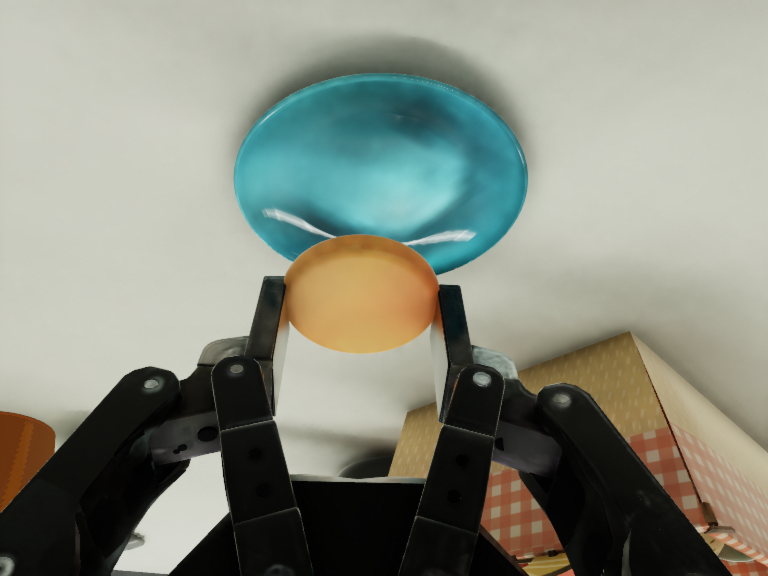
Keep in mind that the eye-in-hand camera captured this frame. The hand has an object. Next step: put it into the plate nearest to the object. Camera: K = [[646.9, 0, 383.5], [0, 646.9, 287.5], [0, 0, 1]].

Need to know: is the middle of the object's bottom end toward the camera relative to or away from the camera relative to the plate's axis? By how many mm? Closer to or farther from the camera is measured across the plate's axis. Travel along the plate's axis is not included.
toward, 1.0 mm

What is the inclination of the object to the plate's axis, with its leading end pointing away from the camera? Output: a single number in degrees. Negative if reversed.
10

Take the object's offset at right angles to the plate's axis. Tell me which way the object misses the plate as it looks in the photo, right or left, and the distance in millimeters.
Left, 5.0 millimeters

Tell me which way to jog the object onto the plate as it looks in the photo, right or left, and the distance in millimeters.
Right, 5.0 millimeters
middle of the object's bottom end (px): (361, 288)
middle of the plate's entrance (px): (379, 198)
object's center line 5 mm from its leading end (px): (360, 300)
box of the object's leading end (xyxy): [285, 231, 436, 336]
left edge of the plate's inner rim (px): (237, 193)
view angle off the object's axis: 45°
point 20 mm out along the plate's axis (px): (378, 244)
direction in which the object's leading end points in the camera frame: [0.00, -0.71, 0.71]
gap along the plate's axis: 38.3 mm
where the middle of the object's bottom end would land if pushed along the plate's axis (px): (364, 196)
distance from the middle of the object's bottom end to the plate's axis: 5.1 mm
